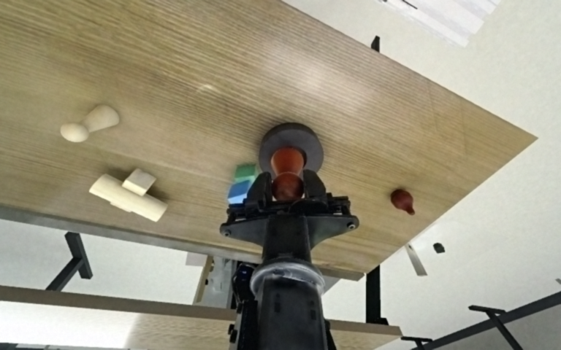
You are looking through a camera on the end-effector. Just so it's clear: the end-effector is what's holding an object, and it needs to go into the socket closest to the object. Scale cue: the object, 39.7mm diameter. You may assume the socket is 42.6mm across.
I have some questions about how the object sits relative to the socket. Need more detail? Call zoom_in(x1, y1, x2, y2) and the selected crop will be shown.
zoom_in(220, 100, 350, 230)
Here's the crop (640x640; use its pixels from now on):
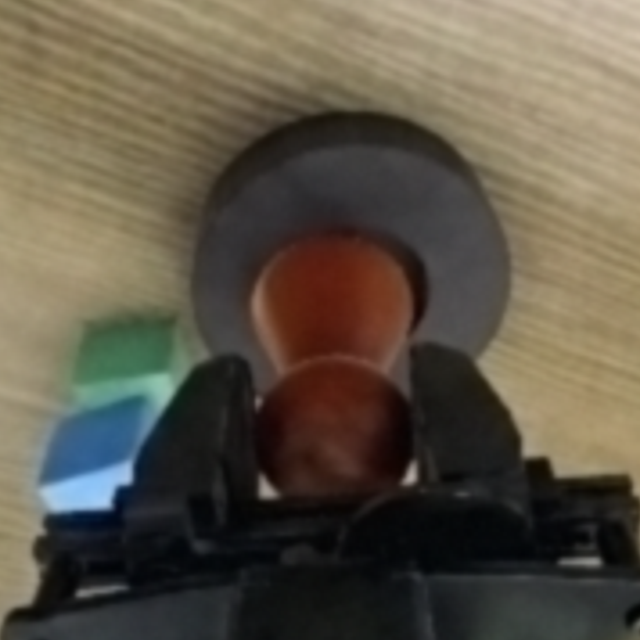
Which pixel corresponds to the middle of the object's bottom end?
(332, 307)
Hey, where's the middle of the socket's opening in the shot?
(351, 296)
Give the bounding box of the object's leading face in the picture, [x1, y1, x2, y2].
[252, 233, 412, 376]
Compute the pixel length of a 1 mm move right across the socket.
3.7
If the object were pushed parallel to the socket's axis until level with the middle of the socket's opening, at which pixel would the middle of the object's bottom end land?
(327, 266)
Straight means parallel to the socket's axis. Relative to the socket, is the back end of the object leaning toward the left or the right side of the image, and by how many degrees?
Toward the left side, 3 degrees
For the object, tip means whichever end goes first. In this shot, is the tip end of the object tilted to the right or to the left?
It's tilted to the right.
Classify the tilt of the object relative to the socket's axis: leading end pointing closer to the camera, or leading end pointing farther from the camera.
farther
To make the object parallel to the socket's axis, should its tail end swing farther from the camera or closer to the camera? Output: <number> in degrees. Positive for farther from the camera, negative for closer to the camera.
6
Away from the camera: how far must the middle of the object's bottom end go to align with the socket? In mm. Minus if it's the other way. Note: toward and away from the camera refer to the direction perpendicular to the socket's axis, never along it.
10.5
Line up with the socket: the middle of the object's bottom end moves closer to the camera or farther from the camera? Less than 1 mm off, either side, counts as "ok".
farther
